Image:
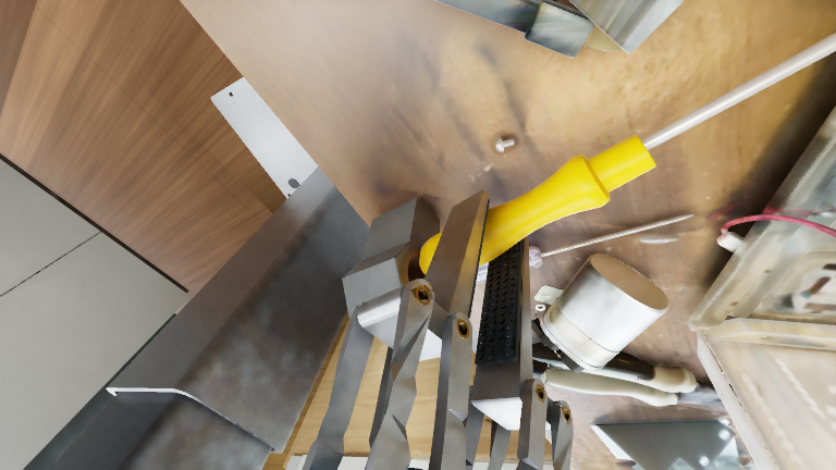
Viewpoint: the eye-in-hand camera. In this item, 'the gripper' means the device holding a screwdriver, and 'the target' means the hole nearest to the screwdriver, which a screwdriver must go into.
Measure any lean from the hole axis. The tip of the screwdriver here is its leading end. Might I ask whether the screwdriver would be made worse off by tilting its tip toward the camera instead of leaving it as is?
No

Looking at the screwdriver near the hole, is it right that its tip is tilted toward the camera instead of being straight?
No

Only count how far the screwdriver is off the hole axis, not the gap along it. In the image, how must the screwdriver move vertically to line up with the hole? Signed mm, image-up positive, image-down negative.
-7 mm

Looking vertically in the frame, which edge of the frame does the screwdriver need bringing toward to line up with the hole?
The bottom edge

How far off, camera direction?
6 mm too far from the camera.

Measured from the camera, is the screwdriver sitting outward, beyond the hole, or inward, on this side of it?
Outward

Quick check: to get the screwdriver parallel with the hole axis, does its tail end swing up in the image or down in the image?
Down
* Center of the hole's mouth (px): [424, 280]
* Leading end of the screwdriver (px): [427, 266]
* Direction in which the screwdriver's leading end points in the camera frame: [-0.69, 0.44, 0.58]
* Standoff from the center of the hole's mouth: 1 mm
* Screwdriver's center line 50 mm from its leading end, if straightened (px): [502, 240]
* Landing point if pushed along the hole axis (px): [425, 267]
